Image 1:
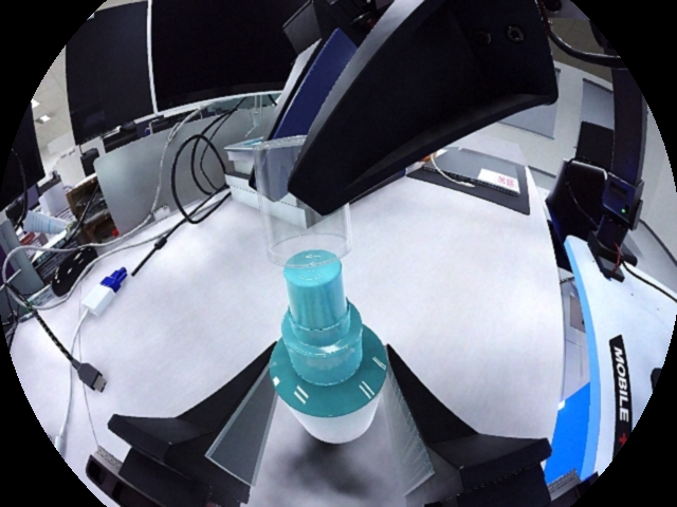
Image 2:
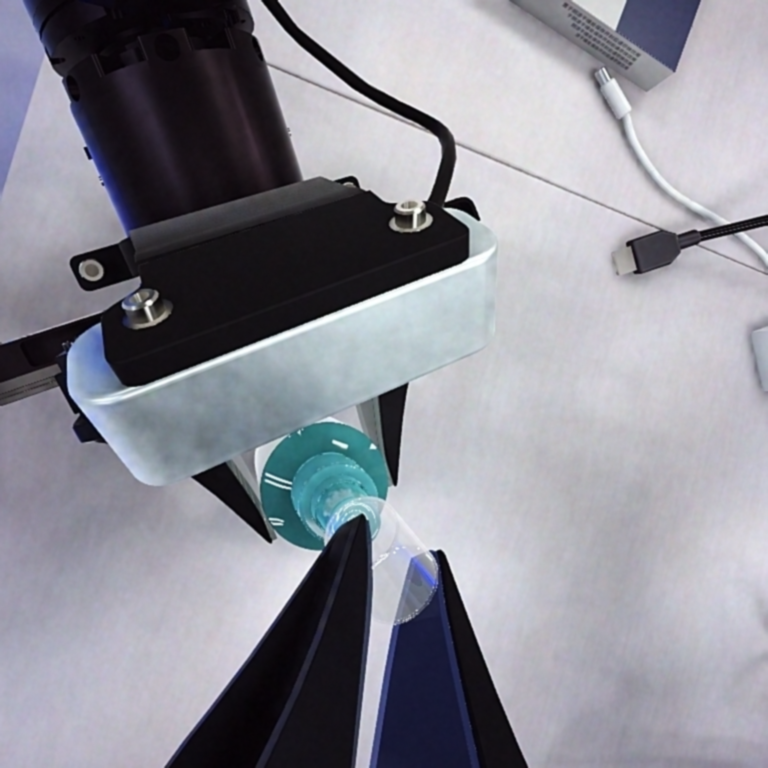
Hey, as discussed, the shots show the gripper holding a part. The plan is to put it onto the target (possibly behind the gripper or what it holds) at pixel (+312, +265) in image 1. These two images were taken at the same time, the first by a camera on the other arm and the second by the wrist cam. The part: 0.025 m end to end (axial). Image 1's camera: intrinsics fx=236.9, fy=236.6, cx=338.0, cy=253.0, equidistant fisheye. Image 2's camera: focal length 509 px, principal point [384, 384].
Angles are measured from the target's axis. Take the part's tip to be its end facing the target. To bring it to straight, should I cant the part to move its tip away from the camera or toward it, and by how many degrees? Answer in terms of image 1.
Tip away from the camera, 12°
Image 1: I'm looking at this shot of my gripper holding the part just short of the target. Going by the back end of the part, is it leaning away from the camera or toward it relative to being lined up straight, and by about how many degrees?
Away from the camera, 12°
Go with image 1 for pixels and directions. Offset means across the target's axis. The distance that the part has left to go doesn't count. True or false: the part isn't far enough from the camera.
False
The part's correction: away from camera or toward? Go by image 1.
Toward the camera.
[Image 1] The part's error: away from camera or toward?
Away from the camera.
